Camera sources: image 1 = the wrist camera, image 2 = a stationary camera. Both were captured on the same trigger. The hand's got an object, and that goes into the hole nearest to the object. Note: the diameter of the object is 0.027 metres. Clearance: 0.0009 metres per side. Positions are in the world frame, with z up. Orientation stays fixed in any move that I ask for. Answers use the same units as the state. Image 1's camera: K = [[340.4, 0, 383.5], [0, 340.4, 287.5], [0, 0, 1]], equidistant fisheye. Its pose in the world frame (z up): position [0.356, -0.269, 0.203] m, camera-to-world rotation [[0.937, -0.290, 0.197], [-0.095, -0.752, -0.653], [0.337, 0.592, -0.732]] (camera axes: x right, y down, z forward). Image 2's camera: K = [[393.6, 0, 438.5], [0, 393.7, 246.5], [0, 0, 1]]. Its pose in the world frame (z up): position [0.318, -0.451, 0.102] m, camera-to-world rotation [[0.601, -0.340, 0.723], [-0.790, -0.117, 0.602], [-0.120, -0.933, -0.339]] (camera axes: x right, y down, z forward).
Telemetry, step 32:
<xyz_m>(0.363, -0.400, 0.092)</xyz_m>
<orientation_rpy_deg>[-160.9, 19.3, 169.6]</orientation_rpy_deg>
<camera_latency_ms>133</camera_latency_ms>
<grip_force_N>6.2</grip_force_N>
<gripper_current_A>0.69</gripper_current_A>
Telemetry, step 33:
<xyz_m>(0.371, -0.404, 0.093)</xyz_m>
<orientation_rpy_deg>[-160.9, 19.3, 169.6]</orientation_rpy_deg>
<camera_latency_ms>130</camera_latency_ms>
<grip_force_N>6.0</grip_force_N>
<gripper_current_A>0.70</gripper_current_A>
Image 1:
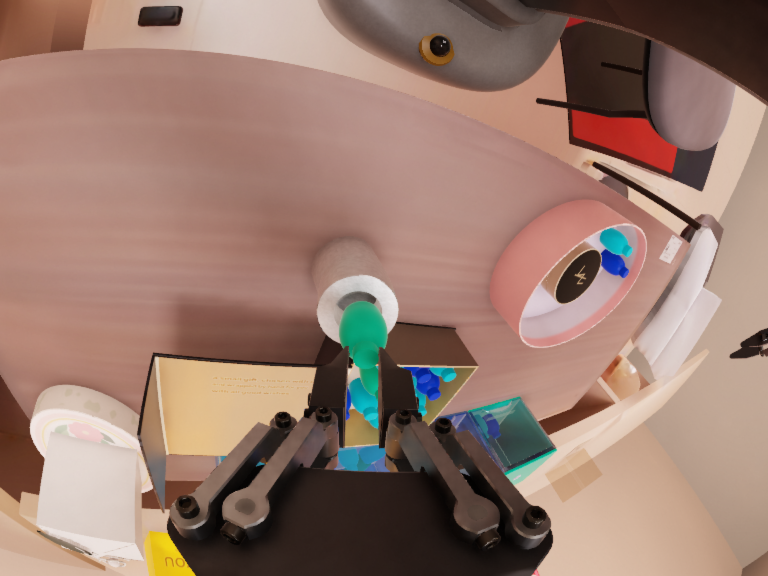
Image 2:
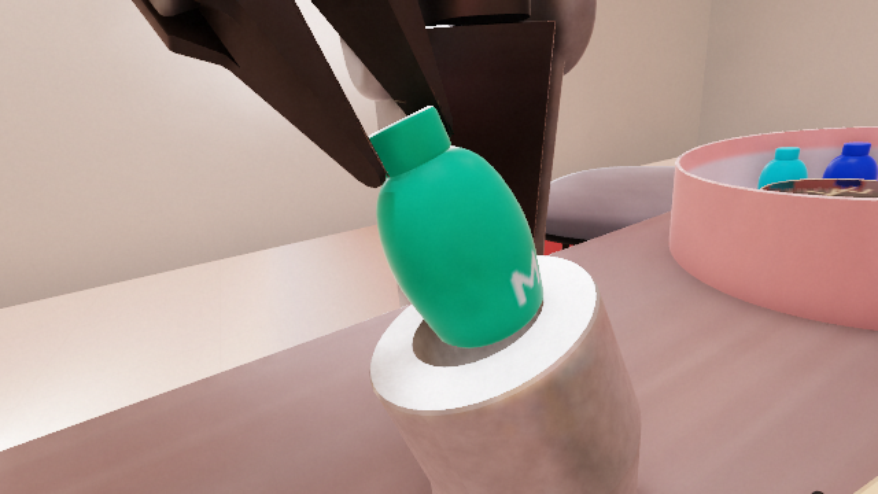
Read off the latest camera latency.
130 ms
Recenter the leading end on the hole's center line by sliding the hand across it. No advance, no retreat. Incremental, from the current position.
(-0.001, 0.003, -0.001)
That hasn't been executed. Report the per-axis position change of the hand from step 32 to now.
(0.008, -0.004, 0.001)
